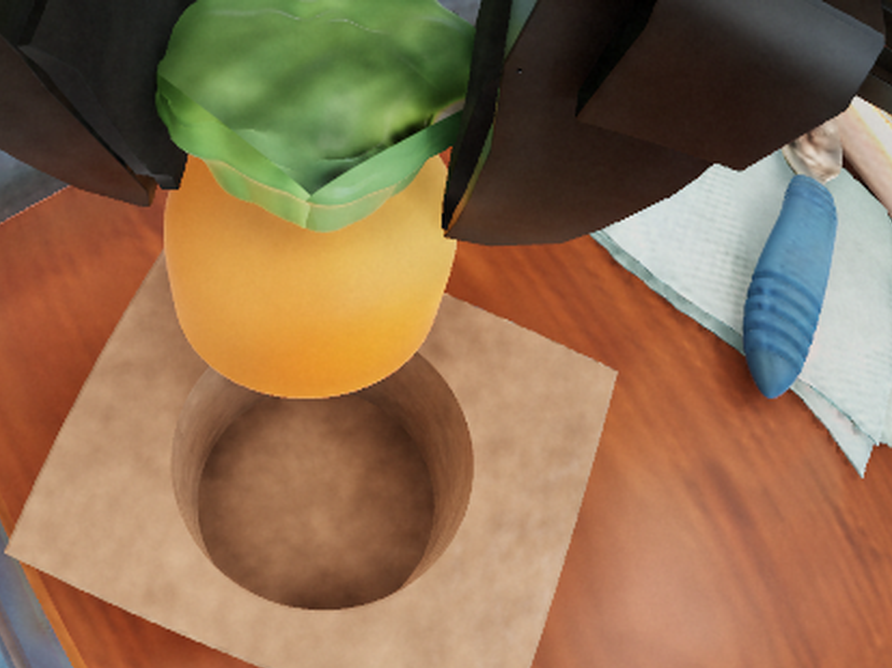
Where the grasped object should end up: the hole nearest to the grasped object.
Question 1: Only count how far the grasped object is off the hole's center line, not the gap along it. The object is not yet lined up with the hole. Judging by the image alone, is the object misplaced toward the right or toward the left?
Toward the left
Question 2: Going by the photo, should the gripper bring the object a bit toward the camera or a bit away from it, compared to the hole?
A bit toward the camera, 23.0 mm.
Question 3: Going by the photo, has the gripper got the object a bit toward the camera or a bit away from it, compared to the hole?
A bit away from the camera, 23.0 mm.
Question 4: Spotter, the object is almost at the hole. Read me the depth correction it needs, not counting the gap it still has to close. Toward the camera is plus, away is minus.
+23.0 mm
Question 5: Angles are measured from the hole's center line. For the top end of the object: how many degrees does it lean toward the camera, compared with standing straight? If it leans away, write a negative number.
-4°
